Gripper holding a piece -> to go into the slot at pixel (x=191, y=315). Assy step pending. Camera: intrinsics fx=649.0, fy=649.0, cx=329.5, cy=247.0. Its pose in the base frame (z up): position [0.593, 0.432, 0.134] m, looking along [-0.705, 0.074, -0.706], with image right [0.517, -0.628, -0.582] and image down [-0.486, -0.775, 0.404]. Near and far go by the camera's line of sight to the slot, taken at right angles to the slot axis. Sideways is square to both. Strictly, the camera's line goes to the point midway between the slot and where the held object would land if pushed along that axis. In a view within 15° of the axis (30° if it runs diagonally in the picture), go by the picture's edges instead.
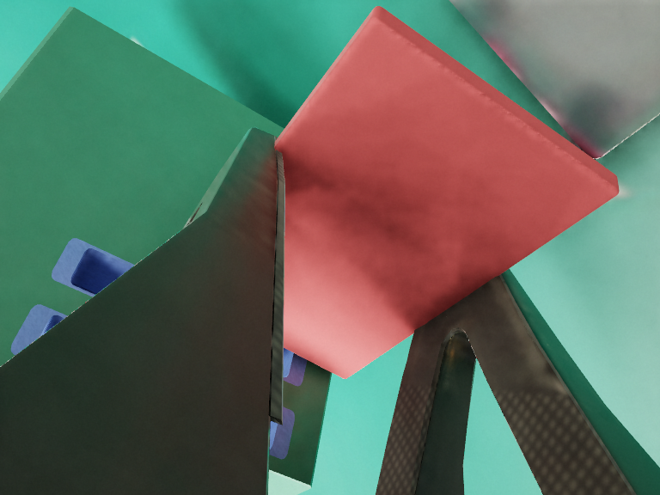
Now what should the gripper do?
Turn the piece 3.6° counterclockwise, as seen from its rear end. Shift the piece 11.8 mm toward the top of the picture and 8.3 mm to the near side. Then slide it straight in.

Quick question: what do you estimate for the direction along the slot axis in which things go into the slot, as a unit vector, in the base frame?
[-1.00, 0.00, 0.00]

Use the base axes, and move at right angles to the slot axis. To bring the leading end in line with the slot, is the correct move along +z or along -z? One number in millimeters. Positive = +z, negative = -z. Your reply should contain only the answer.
9.9

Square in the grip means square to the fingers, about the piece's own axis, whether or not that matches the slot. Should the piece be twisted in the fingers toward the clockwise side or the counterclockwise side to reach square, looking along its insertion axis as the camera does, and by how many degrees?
the counterclockwise side, 5.0 degrees

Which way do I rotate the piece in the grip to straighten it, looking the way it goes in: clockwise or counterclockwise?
counterclockwise

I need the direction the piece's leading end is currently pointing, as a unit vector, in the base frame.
[-1.00, -0.02, 0.01]
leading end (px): (263, 329)
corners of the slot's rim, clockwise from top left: (87, 246), (296, 342), (287, 379), (68, 282)
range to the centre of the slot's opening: 12.6 cm
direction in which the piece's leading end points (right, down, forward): [-0.51, 0.50, 0.70]
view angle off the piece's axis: 36.8°
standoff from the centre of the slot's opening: 1.6 mm
